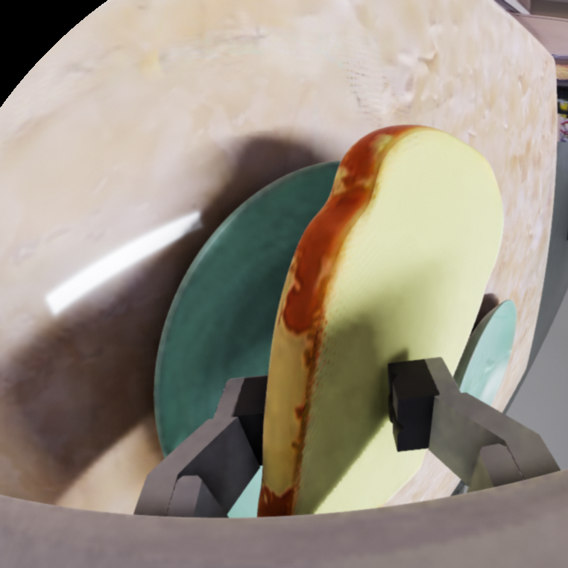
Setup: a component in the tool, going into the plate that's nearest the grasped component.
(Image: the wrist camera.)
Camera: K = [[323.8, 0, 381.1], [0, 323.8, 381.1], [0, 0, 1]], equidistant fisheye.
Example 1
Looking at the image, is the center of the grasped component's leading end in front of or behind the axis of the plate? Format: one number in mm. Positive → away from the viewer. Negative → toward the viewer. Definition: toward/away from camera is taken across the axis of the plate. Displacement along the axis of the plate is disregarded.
-24.7
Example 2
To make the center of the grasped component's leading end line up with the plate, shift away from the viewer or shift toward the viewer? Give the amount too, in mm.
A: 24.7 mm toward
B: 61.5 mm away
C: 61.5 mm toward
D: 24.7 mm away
D
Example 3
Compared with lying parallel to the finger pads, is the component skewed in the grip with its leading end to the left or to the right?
left
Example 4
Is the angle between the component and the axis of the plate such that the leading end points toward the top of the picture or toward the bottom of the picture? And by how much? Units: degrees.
1.0° down
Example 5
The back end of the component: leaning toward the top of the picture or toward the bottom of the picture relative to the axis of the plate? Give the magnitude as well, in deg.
1.0° up
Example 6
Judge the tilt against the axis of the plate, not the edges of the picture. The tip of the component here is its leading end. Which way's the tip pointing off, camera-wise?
Toward the camera.
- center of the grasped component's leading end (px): (390, 356)
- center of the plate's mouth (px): (357, 372)
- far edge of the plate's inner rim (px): (424, 397)
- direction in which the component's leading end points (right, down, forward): [-0.82, -0.36, 0.44]
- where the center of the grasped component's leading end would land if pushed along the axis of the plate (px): (334, 334)
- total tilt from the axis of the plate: 3.7°
